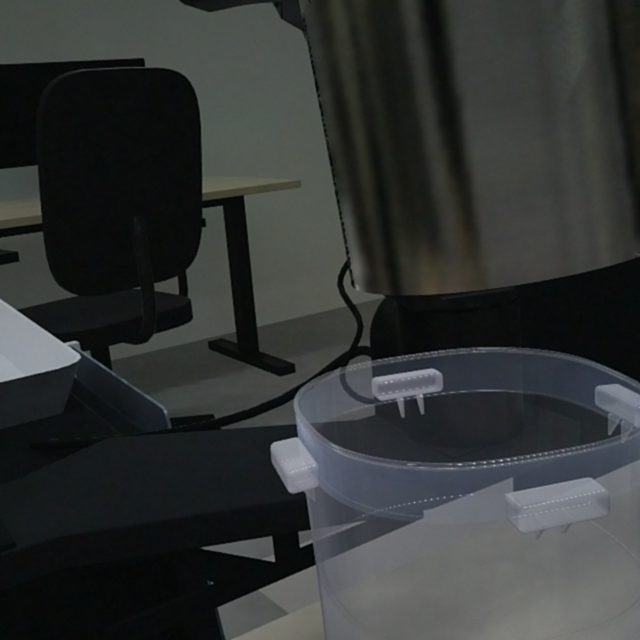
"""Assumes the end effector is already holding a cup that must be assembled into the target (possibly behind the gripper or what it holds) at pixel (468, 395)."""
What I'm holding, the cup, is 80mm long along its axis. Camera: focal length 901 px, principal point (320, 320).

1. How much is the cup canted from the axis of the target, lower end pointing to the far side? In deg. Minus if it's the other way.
-1
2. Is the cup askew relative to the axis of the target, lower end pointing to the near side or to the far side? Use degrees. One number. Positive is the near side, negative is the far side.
1
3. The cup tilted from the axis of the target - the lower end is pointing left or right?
right
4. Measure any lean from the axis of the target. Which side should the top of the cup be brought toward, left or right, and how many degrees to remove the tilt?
Right, 6°
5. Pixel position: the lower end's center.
(507, 255)
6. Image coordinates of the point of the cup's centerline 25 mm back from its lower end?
(490, 140)
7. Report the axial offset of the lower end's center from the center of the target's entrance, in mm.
32.0
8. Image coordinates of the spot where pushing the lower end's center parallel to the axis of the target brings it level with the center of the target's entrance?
(512, 394)
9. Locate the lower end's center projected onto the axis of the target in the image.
(462, 257)
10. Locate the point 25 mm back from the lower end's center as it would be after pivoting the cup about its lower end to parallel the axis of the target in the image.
(504, 138)
